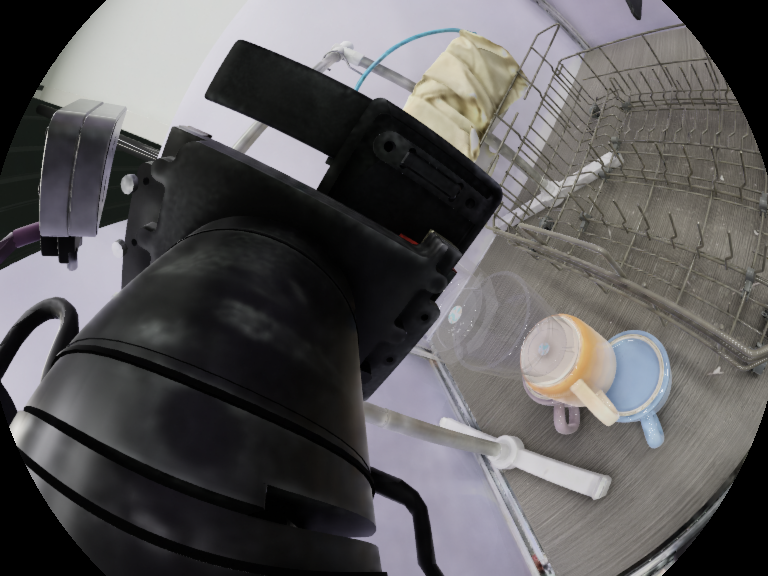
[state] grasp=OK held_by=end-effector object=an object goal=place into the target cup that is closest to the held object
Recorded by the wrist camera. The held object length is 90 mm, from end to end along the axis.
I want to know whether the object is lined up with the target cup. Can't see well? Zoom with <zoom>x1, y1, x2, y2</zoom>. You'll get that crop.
<zoom>350, 250, 580, 480</zoom>
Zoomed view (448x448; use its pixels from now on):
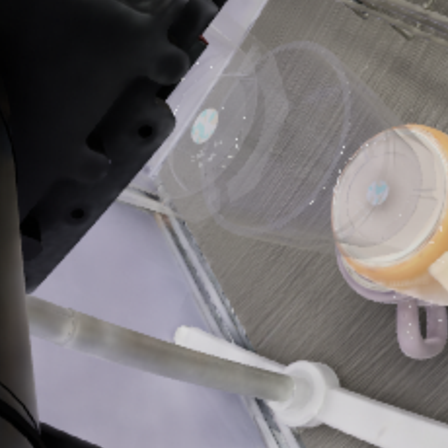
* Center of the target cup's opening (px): (268, 134)
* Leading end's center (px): (216, 132)
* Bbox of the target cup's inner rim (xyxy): [206, 48, 343, 226]
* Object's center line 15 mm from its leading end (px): (185, 114)
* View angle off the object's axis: 54°
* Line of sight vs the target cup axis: 50°
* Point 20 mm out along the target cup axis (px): (233, 116)
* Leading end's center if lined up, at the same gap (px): (208, 103)
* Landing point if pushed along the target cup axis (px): (277, 162)
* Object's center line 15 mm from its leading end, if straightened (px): (183, 116)

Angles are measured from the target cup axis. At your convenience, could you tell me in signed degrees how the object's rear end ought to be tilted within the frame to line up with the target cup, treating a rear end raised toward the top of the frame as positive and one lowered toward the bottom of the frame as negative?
-3°

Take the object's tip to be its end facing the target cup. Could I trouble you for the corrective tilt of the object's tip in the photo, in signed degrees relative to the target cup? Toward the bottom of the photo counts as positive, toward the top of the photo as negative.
-3°

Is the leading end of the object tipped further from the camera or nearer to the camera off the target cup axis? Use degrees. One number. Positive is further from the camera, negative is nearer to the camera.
1

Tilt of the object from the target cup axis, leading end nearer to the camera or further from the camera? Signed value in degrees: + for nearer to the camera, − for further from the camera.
-1

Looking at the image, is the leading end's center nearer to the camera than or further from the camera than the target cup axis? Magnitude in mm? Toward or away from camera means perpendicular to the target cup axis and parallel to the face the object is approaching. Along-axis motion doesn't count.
Nearer, 12.6 mm

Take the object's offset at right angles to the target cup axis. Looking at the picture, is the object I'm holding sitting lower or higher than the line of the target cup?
lower

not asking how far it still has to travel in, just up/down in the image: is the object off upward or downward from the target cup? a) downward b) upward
a
